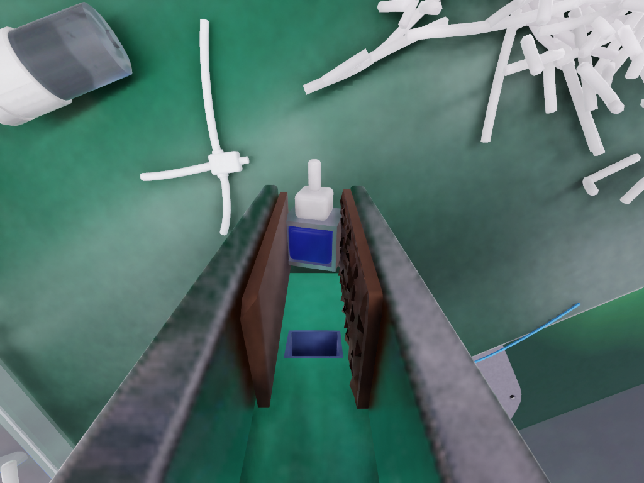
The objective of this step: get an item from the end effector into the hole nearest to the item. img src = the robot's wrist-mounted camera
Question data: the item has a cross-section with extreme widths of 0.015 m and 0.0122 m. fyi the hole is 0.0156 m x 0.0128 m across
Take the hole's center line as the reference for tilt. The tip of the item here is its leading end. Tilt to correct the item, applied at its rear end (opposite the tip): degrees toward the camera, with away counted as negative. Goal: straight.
-13°
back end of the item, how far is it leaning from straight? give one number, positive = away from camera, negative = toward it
-13°
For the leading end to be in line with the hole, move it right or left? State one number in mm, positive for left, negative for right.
0
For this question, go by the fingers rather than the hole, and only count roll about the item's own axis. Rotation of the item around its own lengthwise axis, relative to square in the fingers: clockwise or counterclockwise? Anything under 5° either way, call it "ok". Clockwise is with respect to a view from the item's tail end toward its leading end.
Clockwise
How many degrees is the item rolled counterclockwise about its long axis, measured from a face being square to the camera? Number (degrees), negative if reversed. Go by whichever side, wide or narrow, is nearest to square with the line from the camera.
-15
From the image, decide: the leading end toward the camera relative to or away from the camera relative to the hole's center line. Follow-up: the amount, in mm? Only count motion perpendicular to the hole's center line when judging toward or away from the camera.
2 mm away
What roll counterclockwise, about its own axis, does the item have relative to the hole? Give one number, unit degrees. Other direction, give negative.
-14
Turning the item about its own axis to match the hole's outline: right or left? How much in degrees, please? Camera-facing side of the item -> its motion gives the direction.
14° right
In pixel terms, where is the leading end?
[315, 257]
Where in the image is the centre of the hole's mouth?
[314, 343]
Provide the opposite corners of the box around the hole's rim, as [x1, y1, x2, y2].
[287, 331, 339, 356]
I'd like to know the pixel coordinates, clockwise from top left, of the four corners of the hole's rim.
[291, 331], [337, 331], [339, 356], [287, 356]
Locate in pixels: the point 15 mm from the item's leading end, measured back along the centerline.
[314, 211]
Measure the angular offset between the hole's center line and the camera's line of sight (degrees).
55
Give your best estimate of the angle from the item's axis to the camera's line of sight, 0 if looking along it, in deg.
58
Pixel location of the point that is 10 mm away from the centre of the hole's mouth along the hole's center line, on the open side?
[313, 315]
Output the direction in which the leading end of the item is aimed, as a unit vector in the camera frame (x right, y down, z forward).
[-0.01, 0.88, 0.48]
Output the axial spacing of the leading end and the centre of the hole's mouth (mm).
29
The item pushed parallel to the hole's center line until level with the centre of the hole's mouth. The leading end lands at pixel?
[315, 339]
